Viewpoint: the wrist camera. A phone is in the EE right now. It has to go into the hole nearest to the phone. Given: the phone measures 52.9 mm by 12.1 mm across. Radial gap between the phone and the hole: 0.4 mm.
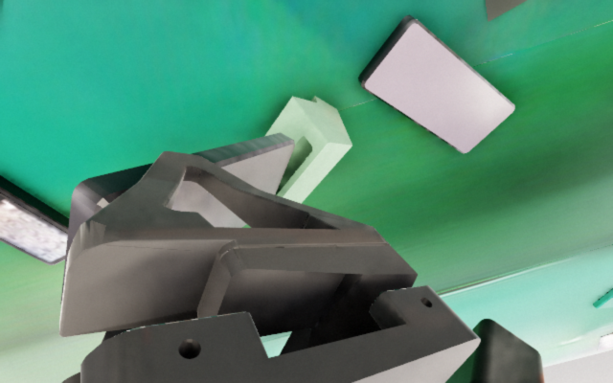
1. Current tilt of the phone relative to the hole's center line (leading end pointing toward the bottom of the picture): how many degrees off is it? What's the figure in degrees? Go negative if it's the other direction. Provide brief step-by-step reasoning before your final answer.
Leading end at [275, 173]
50 mm back along its center line: [226, 195]
If it were straight, that would be at [207, 172]
The difference has a component of 21.8 px toward the bottom of the picture
At about 1.99 px/mm, that's 21.8 / 1.99 = 11.0 mm
Its rear end leans asin(11.0 / 50) = 13° that way, so its leading end points toward the top of the picture
=> -13

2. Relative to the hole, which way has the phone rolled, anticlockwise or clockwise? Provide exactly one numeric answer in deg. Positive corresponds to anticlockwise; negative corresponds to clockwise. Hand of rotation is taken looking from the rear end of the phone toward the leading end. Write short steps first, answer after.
Across its leading end, its midline runs from [268, 168] to [282, 177]
Matched to the hole, that would run from [269, 166] to [281, 179]
So it's rolled about 16° anticlockwise
=> 16

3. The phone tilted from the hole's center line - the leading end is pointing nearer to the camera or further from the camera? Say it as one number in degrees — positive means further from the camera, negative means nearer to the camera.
14
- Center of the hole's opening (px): [285, 171]
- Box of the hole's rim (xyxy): [259, 134, 314, 204]
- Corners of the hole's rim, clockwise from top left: [303, 134], [314, 148], [268, 204], [259, 190]
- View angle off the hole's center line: 42°
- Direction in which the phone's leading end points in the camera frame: [0.40, -0.26, 0.88]
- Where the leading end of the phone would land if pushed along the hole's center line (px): [288, 173]
